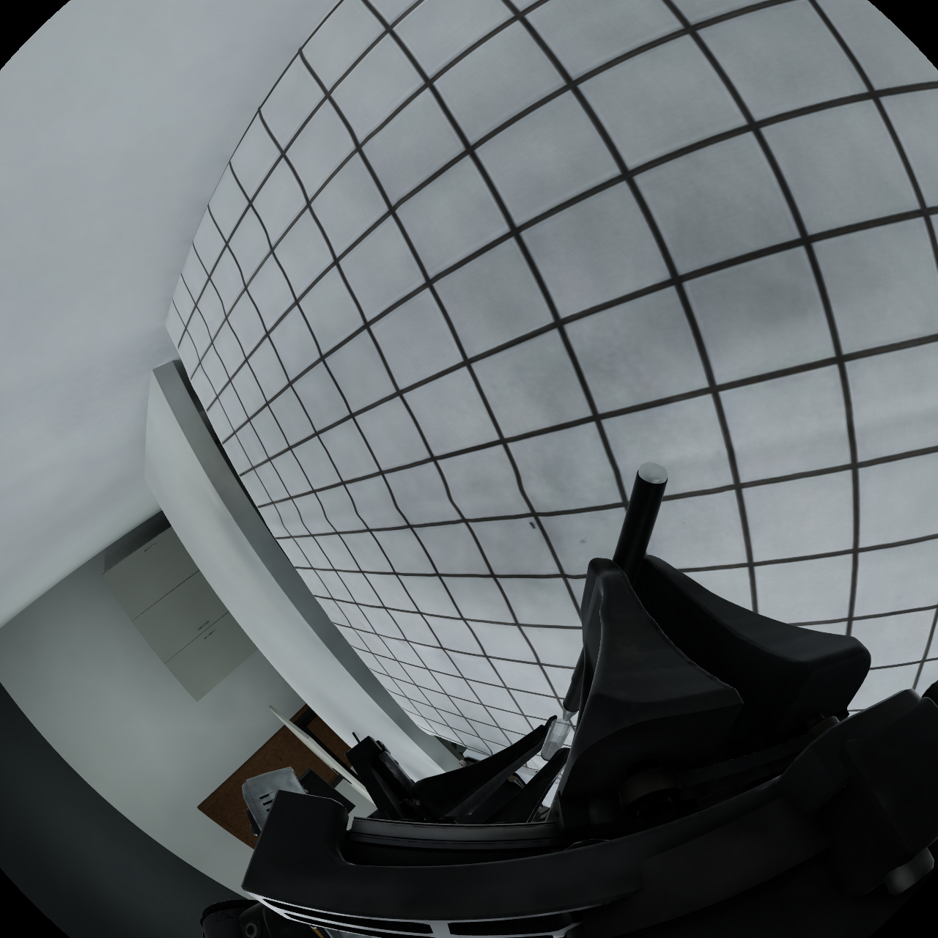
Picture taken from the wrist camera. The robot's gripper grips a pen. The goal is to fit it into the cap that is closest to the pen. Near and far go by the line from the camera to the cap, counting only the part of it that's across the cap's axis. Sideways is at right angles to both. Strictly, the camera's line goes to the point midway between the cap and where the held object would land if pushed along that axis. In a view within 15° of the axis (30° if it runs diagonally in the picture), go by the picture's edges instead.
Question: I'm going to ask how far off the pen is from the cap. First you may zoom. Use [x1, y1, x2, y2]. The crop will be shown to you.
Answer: [510, 670, 610, 770]
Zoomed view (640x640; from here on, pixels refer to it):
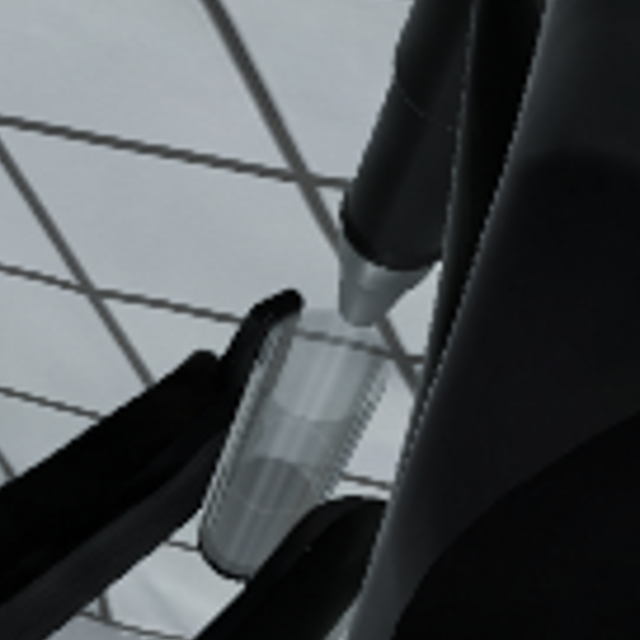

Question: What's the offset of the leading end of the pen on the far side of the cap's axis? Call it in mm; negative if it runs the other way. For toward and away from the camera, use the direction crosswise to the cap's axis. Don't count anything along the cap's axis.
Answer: 2.5

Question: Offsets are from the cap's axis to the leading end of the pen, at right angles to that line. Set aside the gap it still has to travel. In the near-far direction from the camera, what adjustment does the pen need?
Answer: Move it nearer the camera.

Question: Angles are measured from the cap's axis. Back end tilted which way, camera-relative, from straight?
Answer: Away from the camera.

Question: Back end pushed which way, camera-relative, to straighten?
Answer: Toward the camera.
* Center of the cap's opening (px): x=323, y=366
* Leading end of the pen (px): x=361, y=307
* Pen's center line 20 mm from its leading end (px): x=414, y=187
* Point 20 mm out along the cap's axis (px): x=366, y=261
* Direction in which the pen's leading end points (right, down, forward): [0.00, 0.85, 0.53]
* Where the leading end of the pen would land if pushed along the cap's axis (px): x=346, y=342
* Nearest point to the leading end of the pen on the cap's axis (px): x=337, y=332
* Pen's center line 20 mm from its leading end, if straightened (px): x=408, y=193
